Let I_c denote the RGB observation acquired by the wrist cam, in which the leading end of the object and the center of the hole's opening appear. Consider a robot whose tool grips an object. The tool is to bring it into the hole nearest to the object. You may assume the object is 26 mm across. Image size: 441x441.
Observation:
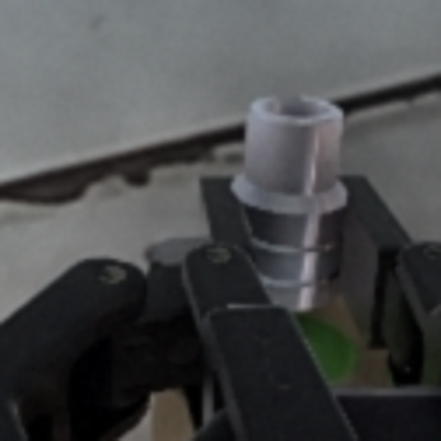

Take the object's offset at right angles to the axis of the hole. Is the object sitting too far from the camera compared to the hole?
Yes
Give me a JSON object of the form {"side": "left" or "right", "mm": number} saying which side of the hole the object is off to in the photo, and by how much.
{"side": "left", "mm": 3.8}
